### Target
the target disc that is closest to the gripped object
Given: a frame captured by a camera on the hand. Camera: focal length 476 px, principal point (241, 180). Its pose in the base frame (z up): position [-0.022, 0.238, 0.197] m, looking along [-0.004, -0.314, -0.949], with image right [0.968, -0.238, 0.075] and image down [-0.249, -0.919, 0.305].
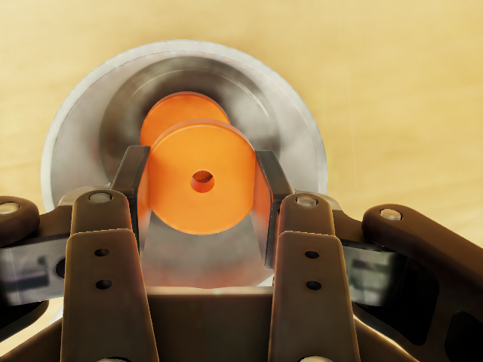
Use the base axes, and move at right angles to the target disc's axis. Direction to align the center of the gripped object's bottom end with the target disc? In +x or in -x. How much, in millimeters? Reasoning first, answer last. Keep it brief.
Move right ≈ -6.1 mm, along [0.97, -0.24, 0.00]
Move down in the image ≈ -2.8 mm, along [-0.24, -0.97, 0.00]
x: -6.1 × 0.97 + -2.8 × -0.24 = -5.2 mm
Answer: -x, 5.2 mm
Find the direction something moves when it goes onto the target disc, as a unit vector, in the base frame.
[0.00, 0.00, -1.00]
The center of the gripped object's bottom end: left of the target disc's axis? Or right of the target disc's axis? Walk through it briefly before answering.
Leading end at (202, 172), target disc at (187, 141)
Gap along the axis ≈ 33.0 mm
Pushed straight on, it lands at (202, 148)
Its miss has a component of 15.6 px right
Scale that way ≈ 2.55 px/mm
Offset = 15.6 / 2.55 = 6.1 mm
Answer: right
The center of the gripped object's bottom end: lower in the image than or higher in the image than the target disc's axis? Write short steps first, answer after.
Leading end at (202, 172), target disc at (187, 141)
Gap along the axis ≈ 33.0 mm
Pushed straight on, it lands at (202, 148)
Its miss has a component of 6.9 px down in the image
Scale that way ≈ 2.48 px/mm
Offset = 6.9 / 2.48 = 2.8 mm
Answer: lower
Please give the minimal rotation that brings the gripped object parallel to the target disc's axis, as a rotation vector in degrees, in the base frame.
[-1, 0, 0]
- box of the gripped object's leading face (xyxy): [145, 117, 258, 223]
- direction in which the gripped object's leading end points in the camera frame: [-0.08, -0.31, 0.95]
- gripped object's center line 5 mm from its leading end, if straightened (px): (202, 176)
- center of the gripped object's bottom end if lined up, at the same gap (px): (183, 164)
